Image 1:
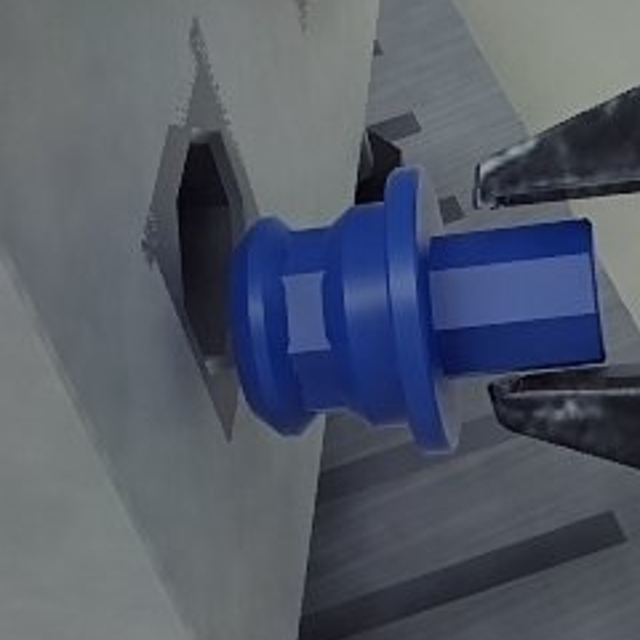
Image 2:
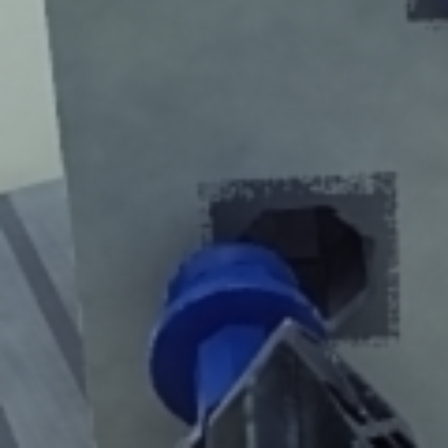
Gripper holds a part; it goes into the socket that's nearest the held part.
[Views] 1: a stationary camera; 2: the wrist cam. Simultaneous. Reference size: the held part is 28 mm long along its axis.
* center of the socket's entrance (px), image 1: x=212, y=249
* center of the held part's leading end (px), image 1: x=251, y=330
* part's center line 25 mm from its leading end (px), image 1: x=560, y=295
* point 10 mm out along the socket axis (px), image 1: x=326, y=241
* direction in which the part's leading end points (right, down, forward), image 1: [-0.97, 0.10, 0.20]
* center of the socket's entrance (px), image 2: x=301, y=268
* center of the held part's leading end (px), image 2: x=230, y=290
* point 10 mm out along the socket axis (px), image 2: x=305, y=312
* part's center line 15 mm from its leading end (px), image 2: x=239, y=360
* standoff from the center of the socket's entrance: 0.005 m
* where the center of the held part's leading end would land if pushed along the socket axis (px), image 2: x=230, y=269
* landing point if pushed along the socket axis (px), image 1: x=193, y=333
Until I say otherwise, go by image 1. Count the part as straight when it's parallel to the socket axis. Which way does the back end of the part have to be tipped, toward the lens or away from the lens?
Toward the lens
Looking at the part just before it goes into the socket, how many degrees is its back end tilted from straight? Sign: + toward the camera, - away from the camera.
-2°
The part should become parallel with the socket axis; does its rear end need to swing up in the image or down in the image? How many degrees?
down, 3 degrees
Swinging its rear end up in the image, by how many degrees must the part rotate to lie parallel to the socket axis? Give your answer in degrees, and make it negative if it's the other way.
-3
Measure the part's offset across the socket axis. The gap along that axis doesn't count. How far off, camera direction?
7 mm too close to the camera.
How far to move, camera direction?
7 mm away from the camera.
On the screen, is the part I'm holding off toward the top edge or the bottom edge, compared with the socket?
bottom
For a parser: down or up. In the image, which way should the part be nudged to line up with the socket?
up
